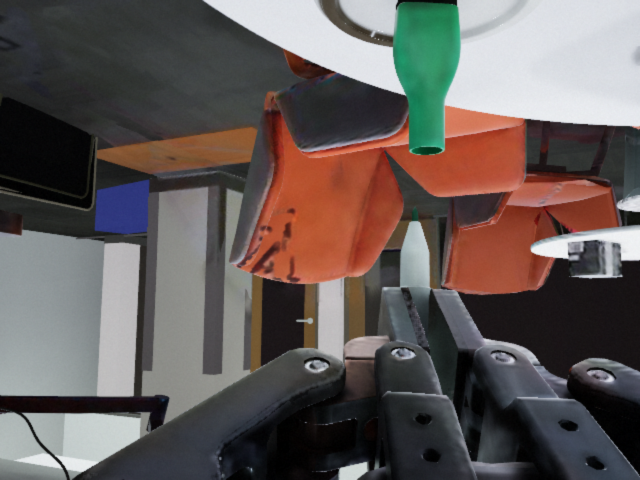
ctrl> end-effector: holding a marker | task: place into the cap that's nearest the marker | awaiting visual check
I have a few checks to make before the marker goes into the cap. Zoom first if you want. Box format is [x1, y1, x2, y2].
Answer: [340, 100, 550, 310]
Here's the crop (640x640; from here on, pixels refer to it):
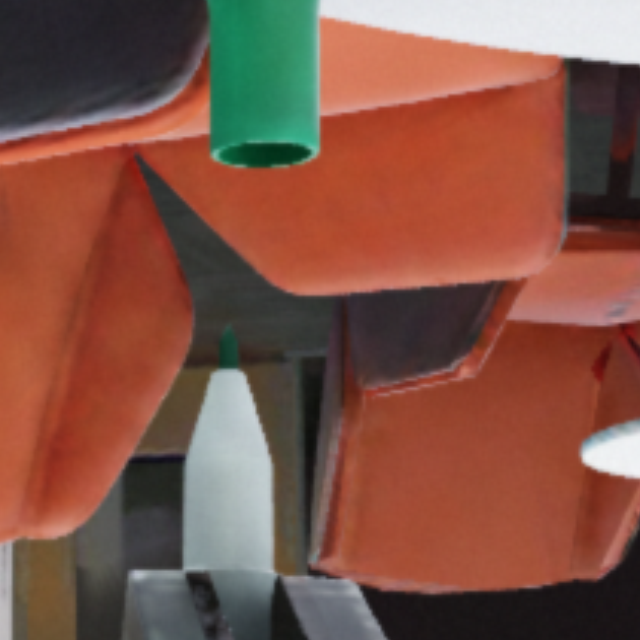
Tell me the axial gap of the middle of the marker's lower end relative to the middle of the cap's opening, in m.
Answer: 0.017 m
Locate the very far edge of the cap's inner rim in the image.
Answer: [264, 166]
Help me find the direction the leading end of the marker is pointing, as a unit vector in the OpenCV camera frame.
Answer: [0.04, -0.98, 0.21]
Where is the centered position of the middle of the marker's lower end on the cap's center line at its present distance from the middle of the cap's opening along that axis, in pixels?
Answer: [265, 322]
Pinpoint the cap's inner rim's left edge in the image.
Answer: [216, 155]
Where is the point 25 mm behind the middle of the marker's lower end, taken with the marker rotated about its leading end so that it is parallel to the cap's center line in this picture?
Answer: [228, 578]
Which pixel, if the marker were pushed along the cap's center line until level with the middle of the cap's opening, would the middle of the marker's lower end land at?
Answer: [228, 155]
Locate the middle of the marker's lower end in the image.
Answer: [228, 322]
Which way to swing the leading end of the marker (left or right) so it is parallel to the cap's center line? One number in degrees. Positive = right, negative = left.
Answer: 0
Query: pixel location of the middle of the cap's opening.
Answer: [264, 154]
